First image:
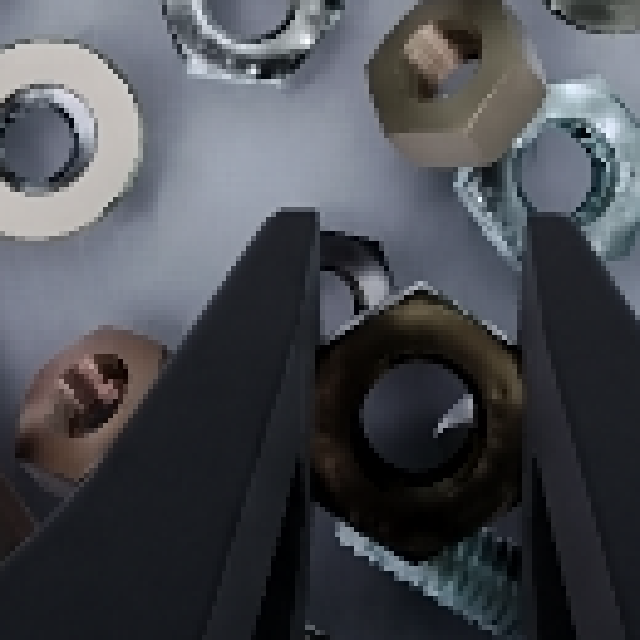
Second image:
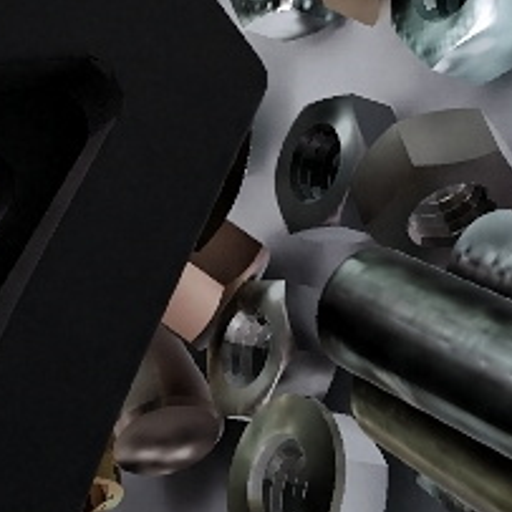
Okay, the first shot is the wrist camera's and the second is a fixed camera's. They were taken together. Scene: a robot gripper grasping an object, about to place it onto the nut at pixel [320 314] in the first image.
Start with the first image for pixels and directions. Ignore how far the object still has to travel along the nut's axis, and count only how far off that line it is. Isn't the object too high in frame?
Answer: No
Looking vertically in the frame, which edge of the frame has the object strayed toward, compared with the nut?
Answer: The bottom edge
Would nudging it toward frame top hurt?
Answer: No
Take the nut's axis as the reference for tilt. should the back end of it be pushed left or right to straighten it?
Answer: right
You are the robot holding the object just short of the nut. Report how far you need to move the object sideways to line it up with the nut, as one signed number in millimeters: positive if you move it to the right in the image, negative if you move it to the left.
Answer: -6 mm
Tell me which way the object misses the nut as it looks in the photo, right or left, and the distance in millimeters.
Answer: Right, 6 millimeters
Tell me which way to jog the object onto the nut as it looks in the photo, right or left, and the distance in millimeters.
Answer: Left, 6 millimeters
